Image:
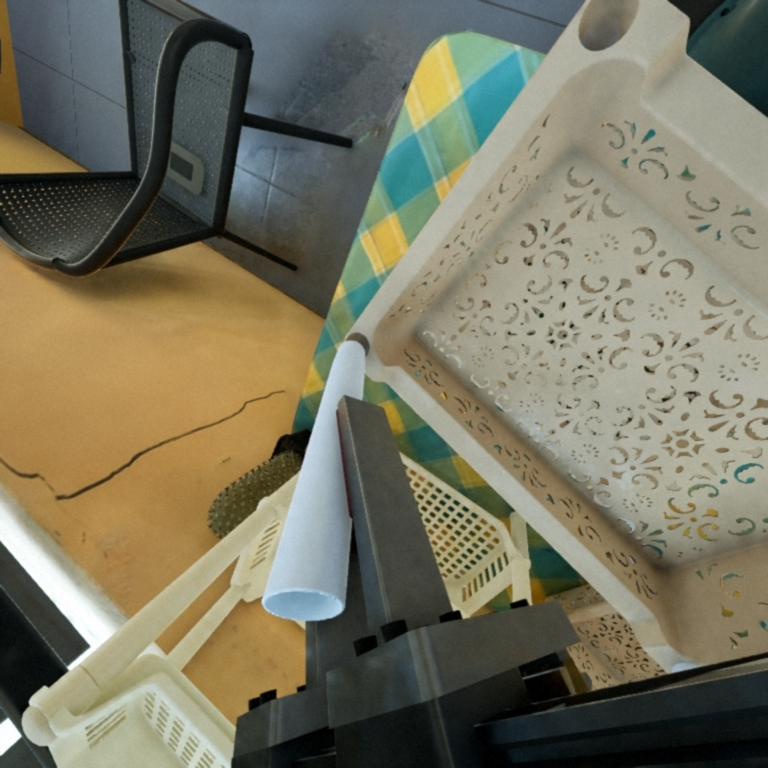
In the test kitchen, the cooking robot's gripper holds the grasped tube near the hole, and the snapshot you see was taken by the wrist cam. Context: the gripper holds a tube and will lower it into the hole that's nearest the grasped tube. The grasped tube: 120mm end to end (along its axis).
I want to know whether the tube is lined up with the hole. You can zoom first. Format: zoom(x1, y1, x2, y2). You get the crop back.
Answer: zoom(270, 310, 400, 440)
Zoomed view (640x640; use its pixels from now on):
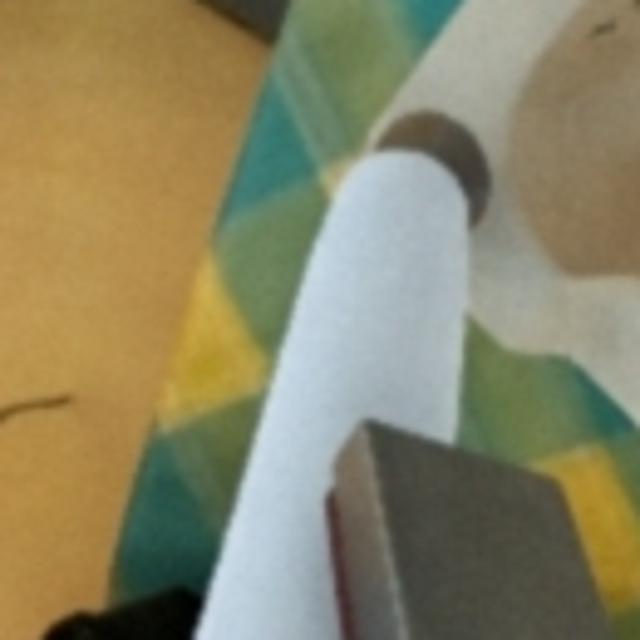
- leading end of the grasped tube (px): (401, 208)
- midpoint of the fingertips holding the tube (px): (362, 591)
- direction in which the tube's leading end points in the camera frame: [-0.01, -0.56, 0.83]
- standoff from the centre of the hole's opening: 7.7 mm
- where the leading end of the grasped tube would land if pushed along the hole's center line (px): (432, 196)

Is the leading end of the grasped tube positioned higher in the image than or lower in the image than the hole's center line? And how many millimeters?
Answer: lower, 2.1 mm

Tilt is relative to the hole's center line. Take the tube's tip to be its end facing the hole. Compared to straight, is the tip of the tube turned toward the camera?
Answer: No

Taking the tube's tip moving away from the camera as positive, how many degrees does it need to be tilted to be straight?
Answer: -16°

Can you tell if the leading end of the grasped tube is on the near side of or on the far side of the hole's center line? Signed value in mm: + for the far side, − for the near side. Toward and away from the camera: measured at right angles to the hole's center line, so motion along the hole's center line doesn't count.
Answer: 0.7

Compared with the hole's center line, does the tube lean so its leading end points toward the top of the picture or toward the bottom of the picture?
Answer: up

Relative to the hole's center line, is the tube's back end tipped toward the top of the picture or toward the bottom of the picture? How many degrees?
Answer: down, 23°
